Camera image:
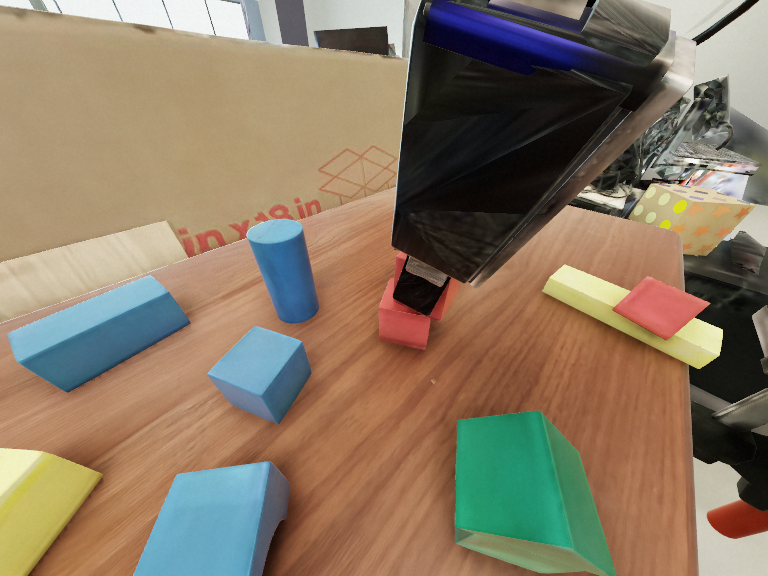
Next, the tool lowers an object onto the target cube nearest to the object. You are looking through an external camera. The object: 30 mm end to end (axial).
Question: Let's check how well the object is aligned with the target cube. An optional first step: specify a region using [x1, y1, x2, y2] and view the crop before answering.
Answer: [340, 240, 520, 420]
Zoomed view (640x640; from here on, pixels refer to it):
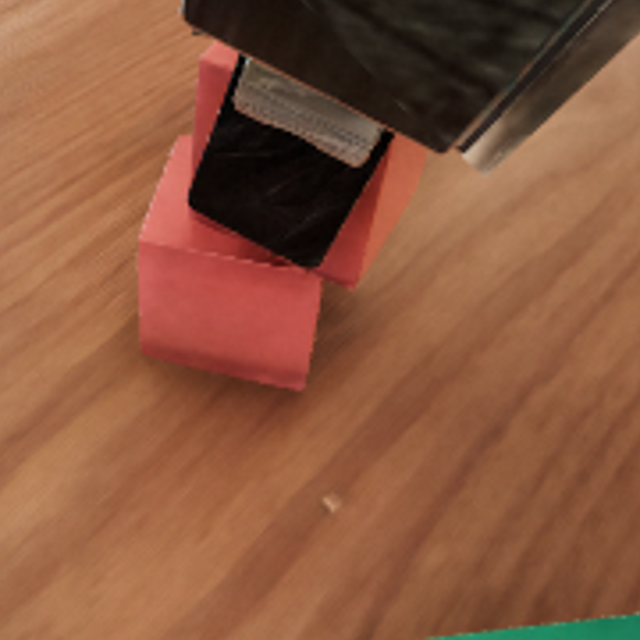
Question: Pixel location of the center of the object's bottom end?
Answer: (305, 202)
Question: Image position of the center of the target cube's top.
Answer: (245, 196)
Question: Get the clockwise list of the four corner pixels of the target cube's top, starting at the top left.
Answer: (178, 131), (343, 159), (326, 275), (135, 239)
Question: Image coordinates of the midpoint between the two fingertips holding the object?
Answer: (291, 163)
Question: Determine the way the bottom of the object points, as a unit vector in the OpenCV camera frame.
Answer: [-0.05, 0.77, 0.64]
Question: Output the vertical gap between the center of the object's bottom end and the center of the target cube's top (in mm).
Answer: 1
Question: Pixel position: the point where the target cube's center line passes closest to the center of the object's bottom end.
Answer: (245, 194)
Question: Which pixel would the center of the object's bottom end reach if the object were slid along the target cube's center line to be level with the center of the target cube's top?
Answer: (304, 205)
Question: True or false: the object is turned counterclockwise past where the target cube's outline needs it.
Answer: False
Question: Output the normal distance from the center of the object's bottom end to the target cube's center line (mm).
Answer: 10
